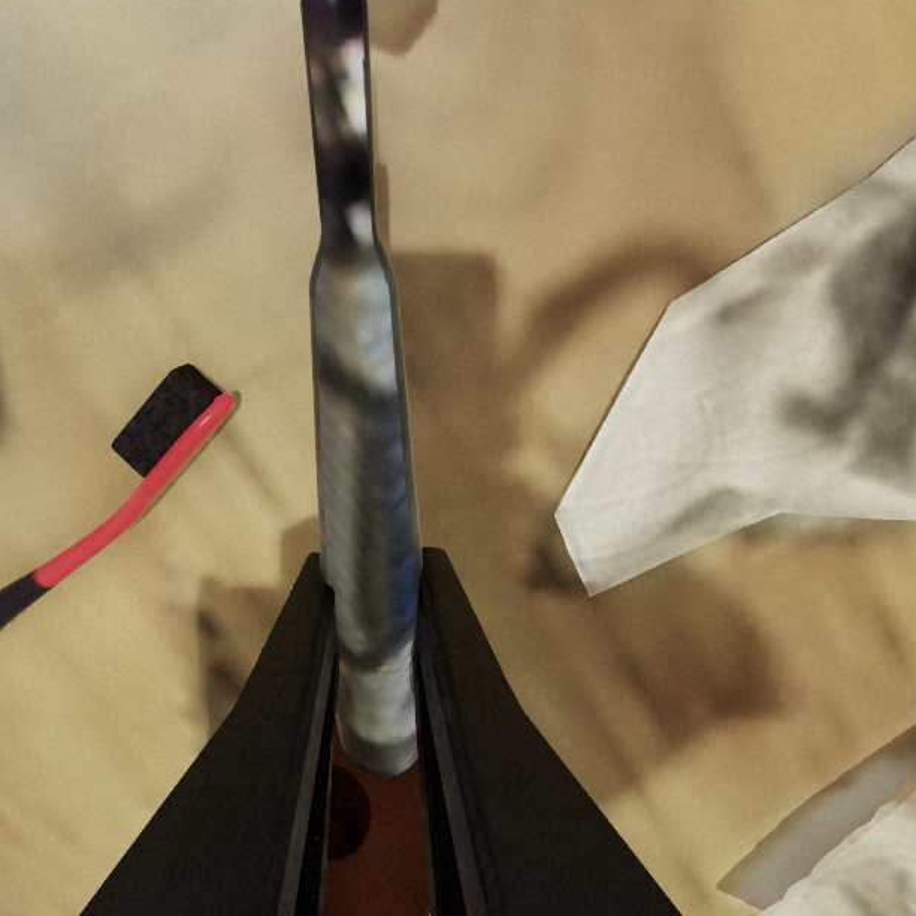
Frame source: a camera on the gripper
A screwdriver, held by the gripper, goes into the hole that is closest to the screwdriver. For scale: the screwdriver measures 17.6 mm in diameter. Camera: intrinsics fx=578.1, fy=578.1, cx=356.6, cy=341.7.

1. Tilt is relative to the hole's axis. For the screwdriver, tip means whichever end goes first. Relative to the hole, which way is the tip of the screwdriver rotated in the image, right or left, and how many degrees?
Right, 10 degrees

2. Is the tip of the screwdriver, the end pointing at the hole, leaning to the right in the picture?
Yes
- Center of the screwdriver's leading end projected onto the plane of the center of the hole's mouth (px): [358, 824]
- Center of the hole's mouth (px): [325, 807]
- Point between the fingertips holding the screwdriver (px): [375, 570]

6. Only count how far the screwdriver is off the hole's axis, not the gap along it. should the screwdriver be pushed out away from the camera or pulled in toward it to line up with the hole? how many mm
pushed out away from the camera, 0.9 mm

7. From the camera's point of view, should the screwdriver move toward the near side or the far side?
Toward the far side.
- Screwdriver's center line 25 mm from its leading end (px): [377, 648]
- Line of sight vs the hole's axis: 36 degrees
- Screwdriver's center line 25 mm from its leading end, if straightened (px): [407, 624]

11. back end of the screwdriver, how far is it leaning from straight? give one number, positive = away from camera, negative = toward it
-16°
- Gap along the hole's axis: 26.1 mm
